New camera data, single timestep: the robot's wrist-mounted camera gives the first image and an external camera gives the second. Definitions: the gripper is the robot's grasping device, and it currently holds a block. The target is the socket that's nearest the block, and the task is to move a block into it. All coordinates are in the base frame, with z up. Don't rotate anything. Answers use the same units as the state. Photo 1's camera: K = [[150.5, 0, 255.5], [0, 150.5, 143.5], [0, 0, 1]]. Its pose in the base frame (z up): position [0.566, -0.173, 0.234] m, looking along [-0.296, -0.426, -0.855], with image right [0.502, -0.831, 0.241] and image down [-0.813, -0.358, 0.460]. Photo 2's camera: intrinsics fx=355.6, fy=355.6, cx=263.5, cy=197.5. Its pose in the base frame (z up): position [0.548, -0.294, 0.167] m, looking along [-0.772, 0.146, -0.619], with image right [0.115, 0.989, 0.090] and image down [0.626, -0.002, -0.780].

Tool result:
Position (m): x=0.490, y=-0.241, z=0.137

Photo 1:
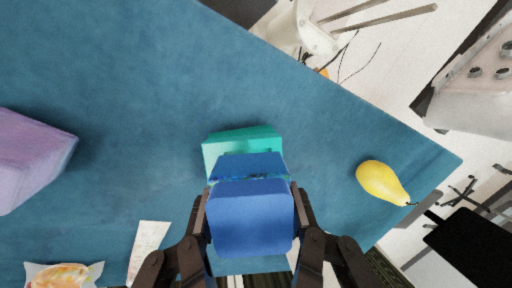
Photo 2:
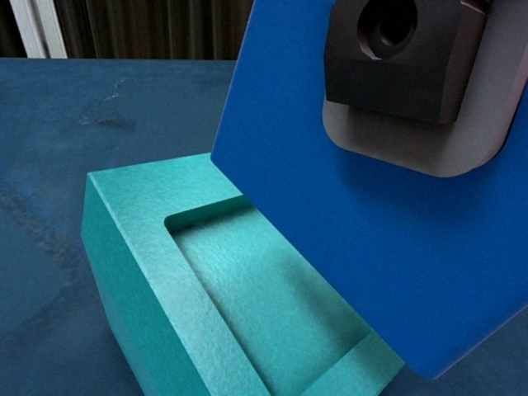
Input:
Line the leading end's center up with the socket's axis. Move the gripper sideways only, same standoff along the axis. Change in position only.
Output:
x=-0.009, y=-0.003, z=0.002
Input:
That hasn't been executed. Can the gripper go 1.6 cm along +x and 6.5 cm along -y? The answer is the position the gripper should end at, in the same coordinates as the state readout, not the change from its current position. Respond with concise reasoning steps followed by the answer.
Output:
Now at x=0.490, y=-0.241, z=0.137
Move by x=0.016, y=-0.065, z=0.000
x: 0.490 + 0.016 = 0.506
y: -0.241 - 0.065 = -0.306
z: 0.137 + 0.000 = 0.137
Answer: x=0.506, y=-0.306, z=0.137
